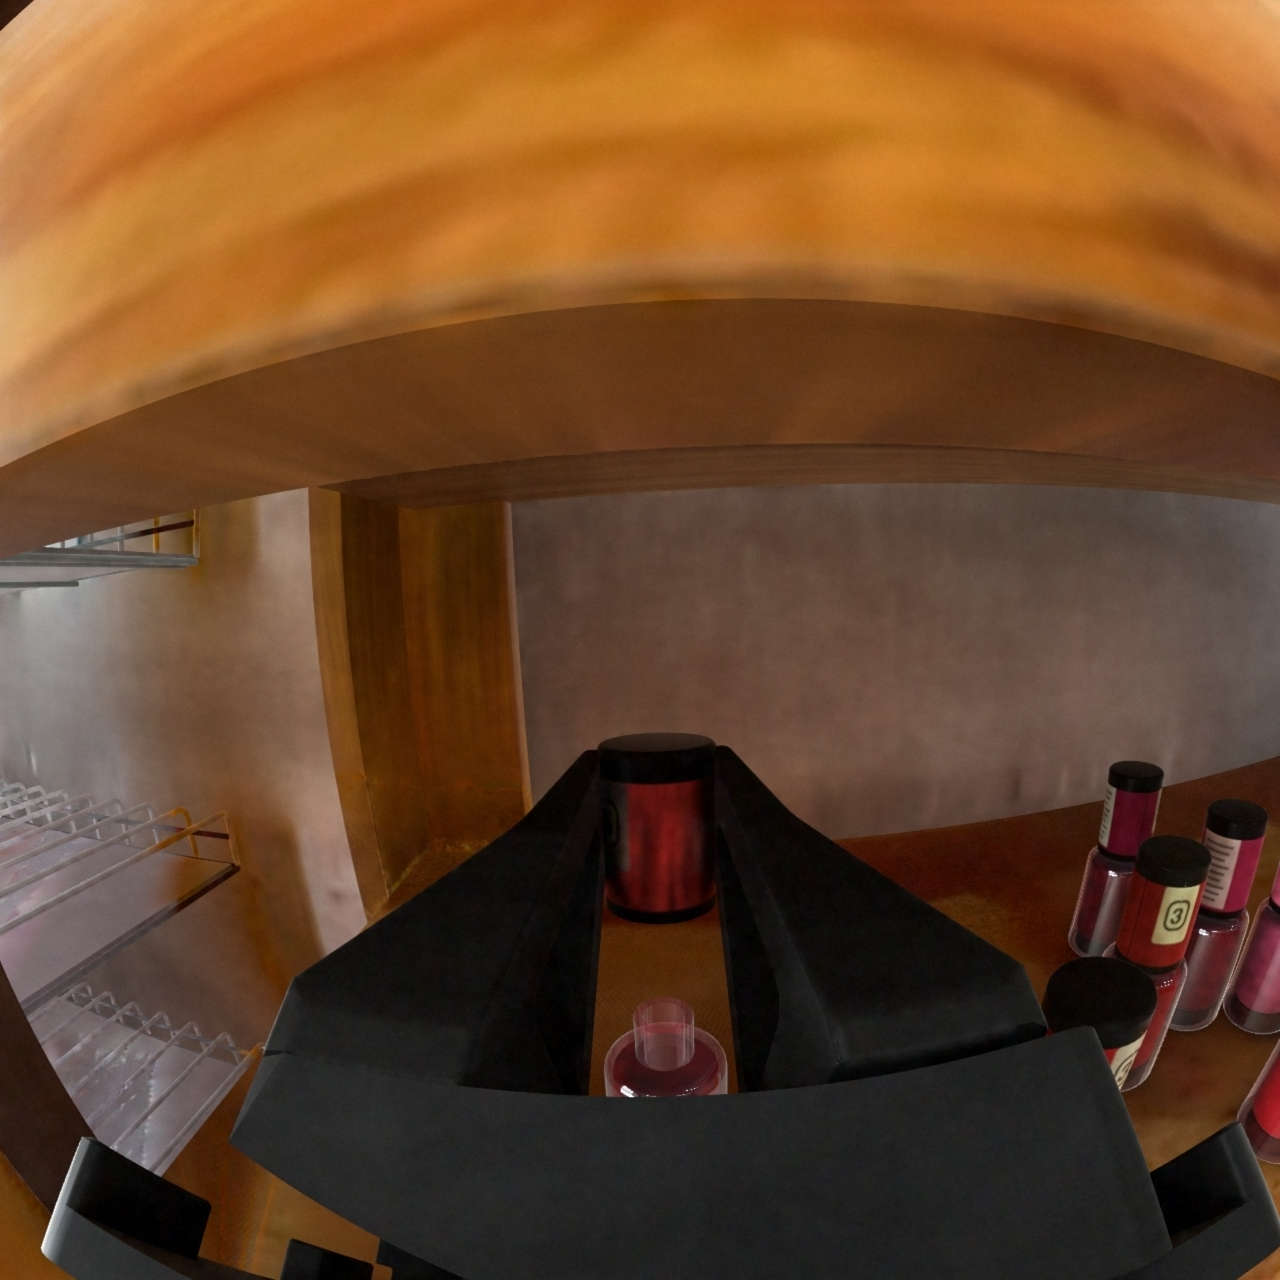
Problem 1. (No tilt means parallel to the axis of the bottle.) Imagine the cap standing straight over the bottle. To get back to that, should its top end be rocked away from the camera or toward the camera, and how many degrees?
Toward the camera, 5.1 degrees.
